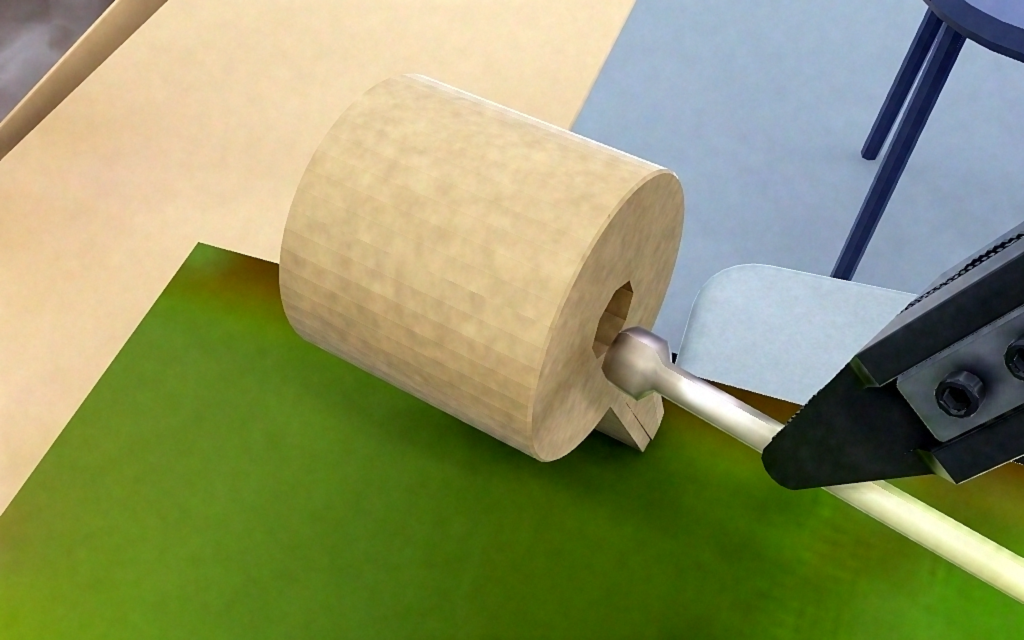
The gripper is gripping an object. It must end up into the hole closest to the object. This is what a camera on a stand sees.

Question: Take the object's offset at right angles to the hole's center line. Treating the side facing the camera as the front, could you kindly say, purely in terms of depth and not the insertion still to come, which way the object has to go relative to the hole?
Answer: Toward the back
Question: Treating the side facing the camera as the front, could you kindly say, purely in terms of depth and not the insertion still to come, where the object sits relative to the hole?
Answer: In front of it
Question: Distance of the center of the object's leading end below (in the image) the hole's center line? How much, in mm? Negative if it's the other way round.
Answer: 4.6
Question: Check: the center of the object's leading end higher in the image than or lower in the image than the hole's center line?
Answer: lower
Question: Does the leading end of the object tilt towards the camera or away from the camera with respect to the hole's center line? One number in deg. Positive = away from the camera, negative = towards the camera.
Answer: 5.2
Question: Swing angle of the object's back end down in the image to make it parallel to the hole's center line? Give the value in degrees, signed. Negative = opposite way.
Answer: -4.5
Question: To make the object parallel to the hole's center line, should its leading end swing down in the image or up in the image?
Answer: down
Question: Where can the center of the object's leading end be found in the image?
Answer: [617, 351]
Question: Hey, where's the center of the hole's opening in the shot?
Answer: [613, 320]
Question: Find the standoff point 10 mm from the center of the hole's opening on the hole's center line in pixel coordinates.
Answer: [663, 342]
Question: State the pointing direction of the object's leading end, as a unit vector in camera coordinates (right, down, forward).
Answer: [-0.77, -0.45, 0.44]
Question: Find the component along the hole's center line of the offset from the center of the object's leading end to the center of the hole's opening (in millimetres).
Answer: 5.6 mm
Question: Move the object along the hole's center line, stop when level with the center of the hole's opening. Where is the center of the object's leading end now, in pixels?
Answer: [588, 337]
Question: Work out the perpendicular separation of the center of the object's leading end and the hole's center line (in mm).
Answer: 10.1 mm
